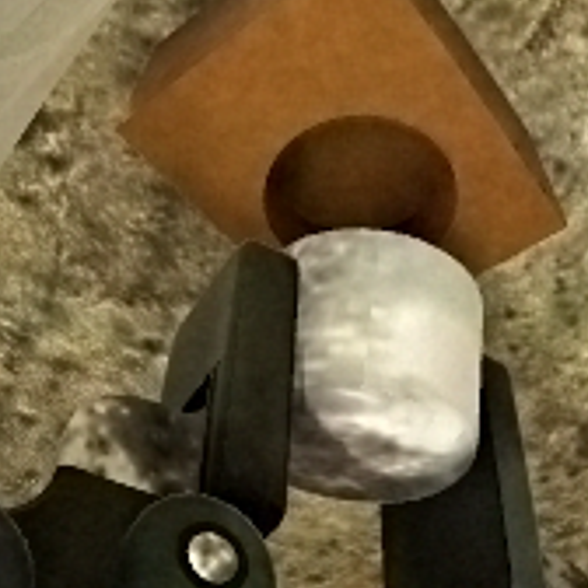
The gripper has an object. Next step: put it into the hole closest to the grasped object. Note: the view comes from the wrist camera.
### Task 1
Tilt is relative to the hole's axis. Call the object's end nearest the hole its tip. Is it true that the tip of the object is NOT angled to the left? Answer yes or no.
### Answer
yes
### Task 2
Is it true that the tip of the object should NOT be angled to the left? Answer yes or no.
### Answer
no
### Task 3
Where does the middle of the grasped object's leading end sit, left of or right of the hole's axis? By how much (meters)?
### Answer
0.0004 m right
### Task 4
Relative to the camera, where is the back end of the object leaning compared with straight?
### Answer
Away from the camera
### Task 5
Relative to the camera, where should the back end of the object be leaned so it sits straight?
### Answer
Toward the camera
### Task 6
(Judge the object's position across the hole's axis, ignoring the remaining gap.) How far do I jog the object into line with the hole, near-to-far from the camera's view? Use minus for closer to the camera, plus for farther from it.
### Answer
+3.8 mm
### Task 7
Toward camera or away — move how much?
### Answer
3.8 mm away from the camera.
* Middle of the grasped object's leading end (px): (370, 304)
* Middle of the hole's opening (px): (360, 201)
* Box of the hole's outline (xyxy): [263, 115, 457, 277]
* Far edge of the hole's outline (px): (365, 277)
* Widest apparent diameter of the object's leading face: 222 px
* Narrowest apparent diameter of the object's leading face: 135 px
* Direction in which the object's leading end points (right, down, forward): [0.13, -0.81, 0.57]
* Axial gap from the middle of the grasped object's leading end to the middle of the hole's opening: 0.0299 m
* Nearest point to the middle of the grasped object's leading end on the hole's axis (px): (368, 327)
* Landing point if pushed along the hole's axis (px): (362, 181)
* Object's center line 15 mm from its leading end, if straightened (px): (375, 391)
